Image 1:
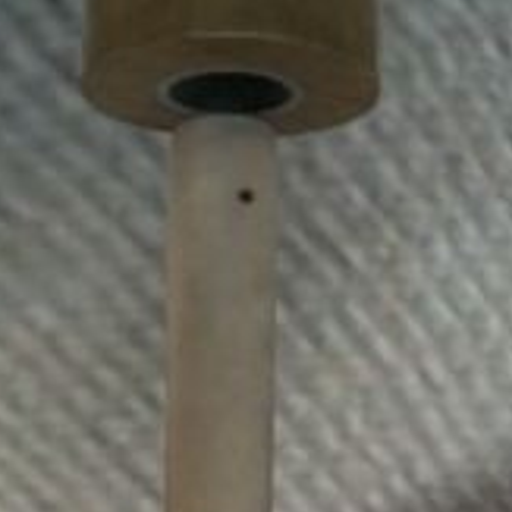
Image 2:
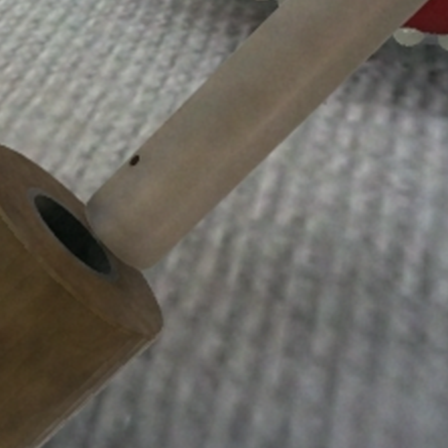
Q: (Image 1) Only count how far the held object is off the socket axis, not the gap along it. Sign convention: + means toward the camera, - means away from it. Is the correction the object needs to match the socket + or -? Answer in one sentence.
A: The correction is +.

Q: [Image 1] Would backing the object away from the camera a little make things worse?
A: Yes

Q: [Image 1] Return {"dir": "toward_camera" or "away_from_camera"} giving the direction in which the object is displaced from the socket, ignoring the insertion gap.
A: {"dir": "away_from_camera"}

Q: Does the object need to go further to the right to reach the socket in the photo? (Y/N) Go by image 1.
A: Y

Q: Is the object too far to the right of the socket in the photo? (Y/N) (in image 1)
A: N

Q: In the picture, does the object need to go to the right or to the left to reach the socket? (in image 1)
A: It needs to go to the right.
